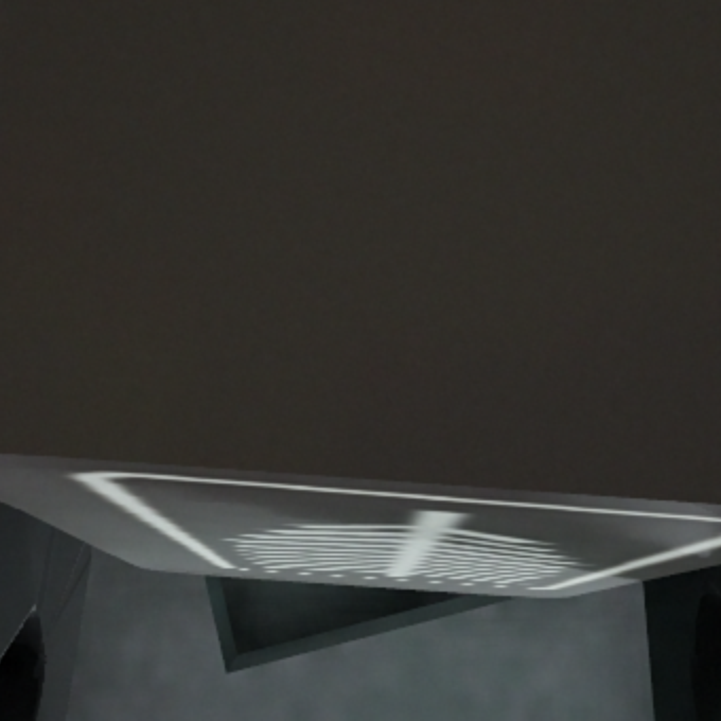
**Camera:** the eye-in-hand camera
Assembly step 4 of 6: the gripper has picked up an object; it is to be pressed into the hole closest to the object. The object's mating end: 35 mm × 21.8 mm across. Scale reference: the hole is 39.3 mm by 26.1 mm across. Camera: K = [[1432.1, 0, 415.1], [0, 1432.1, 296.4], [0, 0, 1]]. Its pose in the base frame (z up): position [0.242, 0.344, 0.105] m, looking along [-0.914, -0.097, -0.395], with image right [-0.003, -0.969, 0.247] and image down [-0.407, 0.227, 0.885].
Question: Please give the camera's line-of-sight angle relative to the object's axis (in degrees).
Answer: 8 degrees

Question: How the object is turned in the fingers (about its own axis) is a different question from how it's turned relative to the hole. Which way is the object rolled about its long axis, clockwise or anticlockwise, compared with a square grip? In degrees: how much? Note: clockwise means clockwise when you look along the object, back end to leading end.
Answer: clockwise, 1 degree

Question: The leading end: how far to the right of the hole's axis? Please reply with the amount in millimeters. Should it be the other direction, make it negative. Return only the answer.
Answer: -4

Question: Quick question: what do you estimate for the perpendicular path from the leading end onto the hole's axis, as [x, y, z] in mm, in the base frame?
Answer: [-0.6, -3.8, 1.9]

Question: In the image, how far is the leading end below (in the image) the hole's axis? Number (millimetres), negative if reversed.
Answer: -1

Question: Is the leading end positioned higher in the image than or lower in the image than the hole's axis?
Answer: higher

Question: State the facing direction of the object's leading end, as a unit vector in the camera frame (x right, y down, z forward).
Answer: [-0.05, 0.24, 0.97]

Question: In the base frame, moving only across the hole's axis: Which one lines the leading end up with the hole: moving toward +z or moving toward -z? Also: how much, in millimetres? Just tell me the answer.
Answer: +z, 2 mm

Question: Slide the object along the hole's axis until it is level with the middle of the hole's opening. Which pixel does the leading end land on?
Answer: [363, 458]

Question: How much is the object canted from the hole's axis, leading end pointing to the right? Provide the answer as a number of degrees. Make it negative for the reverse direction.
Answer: +1

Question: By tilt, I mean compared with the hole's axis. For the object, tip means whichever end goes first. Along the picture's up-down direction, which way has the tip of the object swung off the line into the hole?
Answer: Downward

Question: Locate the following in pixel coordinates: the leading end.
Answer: [364, 457]

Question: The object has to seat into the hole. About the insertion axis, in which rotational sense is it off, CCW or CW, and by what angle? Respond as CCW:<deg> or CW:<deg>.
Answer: CW:18

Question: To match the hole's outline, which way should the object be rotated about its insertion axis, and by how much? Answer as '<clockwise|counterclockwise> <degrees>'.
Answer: counterclockwise 18

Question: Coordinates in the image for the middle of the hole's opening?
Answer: [410, 470]

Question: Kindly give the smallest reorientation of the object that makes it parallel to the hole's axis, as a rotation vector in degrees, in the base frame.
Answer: [0, -6, 0]

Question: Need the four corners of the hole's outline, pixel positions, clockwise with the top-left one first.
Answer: [160, 380], [584, 279], [659, 560], [226, 673]

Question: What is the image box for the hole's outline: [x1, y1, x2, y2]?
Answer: [160, 279, 659, 673]

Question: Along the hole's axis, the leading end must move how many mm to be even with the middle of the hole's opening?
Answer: Unclear when looking along the axis: roughly 0 to 8 mm. A side view would settle it.

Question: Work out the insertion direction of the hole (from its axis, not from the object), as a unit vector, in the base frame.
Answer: [-0.96, 0.00, -0.28]
